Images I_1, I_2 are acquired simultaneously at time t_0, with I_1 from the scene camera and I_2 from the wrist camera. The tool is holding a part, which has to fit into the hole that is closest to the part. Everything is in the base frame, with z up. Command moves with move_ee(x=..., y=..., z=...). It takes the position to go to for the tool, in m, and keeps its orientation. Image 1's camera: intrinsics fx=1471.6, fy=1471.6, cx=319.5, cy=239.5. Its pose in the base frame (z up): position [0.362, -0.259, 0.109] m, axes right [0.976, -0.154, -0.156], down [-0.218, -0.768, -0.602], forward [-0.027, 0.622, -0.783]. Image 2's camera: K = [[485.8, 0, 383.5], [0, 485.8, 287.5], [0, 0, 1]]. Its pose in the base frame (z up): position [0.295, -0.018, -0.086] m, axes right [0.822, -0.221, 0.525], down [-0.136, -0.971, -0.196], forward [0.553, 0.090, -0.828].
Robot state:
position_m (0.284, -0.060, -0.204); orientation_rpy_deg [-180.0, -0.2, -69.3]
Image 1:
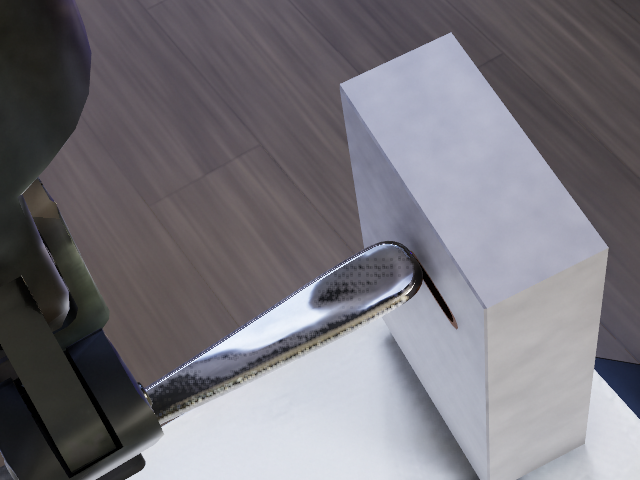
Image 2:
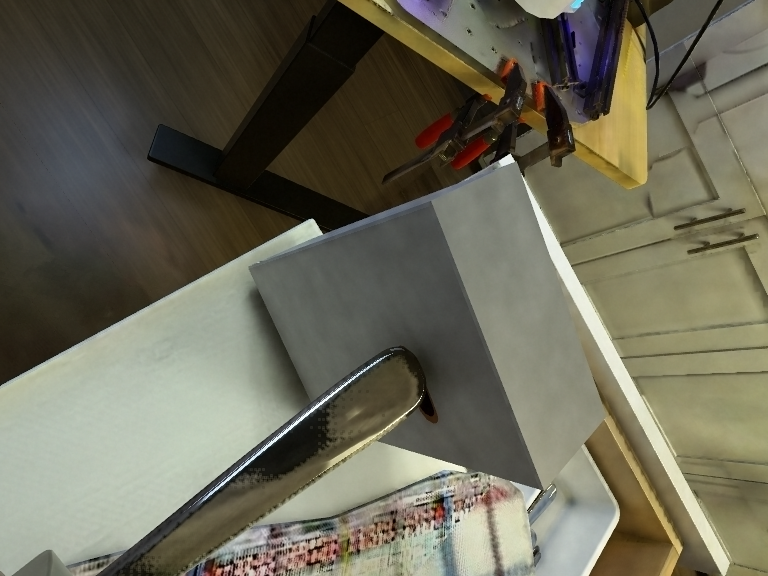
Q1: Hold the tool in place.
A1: move_ee(x=0.284, y=-0.060, z=-0.204)
